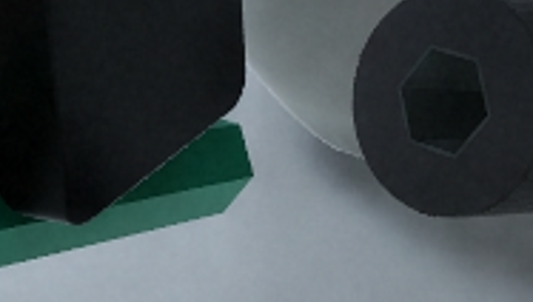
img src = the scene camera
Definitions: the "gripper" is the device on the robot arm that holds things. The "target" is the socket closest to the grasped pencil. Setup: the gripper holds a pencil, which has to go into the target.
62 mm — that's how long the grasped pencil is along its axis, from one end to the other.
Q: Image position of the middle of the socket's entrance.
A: (443, 101)

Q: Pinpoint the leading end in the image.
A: (213, 160)

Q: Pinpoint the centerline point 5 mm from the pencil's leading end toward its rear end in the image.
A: (176, 167)

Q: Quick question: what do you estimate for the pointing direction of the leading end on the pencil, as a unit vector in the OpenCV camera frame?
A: [0.55, -0.06, 0.83]

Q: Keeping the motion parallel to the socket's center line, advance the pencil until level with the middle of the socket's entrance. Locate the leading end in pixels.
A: (354, 157)

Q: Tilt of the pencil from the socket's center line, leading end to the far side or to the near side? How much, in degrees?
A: 10° to the far side

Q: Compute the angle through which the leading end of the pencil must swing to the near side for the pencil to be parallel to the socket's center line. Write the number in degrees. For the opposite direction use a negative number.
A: 10

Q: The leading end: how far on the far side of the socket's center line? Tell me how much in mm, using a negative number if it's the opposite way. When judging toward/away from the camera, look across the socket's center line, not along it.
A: 9

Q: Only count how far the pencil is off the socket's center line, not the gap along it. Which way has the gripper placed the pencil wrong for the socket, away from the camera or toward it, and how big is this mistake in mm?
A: Away from the camera, 9 mm.
